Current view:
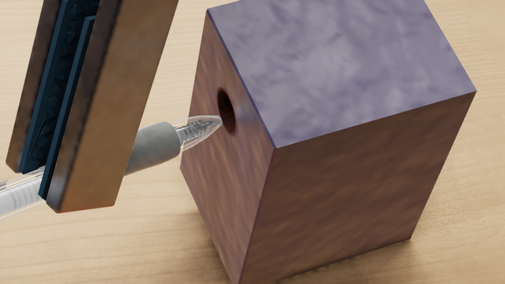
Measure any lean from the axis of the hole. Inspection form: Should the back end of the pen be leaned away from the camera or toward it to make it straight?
The back end should be leaned 15° away from the camera.
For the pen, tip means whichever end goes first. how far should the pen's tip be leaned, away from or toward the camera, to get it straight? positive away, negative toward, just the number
-15°
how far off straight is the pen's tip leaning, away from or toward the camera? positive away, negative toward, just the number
+15°
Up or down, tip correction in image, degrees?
Down 4°
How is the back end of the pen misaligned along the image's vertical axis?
Tilted down
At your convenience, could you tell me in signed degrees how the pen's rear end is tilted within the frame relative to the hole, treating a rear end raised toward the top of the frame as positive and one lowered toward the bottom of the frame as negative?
-4°
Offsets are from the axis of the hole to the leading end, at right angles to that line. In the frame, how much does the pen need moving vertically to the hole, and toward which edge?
1.9 mm, toward the top edge
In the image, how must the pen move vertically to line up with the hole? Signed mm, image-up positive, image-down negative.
+1.9 mm
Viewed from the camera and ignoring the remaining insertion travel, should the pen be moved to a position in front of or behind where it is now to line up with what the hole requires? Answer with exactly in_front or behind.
in_front
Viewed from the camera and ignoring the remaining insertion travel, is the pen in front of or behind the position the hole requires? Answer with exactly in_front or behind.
behind
